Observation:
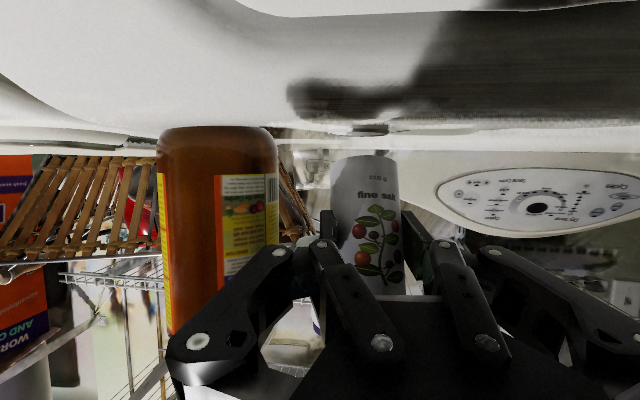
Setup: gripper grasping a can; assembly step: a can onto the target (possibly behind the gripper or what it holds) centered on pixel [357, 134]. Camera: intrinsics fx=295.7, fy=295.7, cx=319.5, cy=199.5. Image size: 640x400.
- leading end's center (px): [363, 168]
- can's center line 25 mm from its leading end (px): [364, 208]
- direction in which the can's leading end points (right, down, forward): [0.00, -0.97, 0.26]
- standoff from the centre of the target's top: 21.7 mm
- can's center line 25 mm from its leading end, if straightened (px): [361, 208]
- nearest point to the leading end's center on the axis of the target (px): [356, 167]
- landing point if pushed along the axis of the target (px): [364, 132]

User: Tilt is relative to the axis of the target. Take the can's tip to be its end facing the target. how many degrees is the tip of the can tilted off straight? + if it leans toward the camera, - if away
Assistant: -22.6°

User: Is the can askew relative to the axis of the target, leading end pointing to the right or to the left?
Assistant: left

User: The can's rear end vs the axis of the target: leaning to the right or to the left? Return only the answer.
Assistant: right
